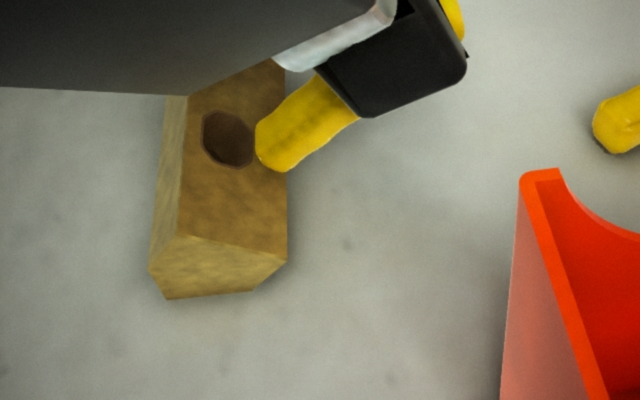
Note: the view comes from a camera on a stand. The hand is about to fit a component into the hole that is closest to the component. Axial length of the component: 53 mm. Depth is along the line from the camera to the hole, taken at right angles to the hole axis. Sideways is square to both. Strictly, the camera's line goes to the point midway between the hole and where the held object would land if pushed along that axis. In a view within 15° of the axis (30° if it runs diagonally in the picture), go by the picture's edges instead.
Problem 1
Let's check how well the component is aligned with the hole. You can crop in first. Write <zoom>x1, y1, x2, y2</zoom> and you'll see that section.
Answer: <zoom>130, 20, 360, 250</zoom>
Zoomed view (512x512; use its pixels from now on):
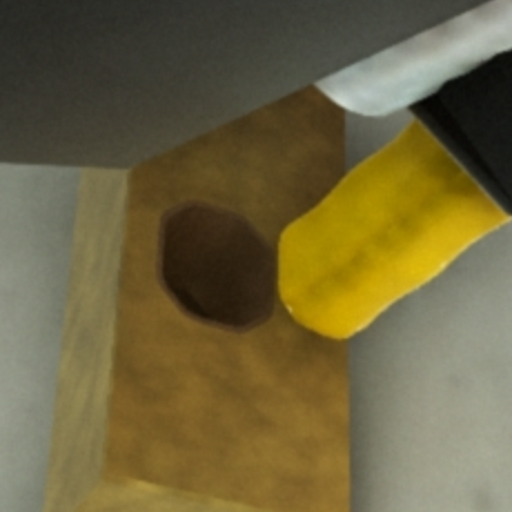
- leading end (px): [310, 290]
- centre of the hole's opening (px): [216, 265]
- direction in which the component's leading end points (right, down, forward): [-0.65, 0.43, 0.63]
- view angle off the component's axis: 50.1°
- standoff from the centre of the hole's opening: 3.1 mm
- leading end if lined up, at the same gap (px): [229, 248]
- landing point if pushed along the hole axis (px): [296, 305]
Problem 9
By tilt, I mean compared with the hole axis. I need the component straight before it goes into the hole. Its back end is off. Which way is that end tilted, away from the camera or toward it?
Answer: Away from the camera.
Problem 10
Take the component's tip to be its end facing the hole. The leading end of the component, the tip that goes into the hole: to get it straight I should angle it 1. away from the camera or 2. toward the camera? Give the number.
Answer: 1
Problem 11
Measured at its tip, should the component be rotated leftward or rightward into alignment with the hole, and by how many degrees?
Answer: Rightward, 7.3°
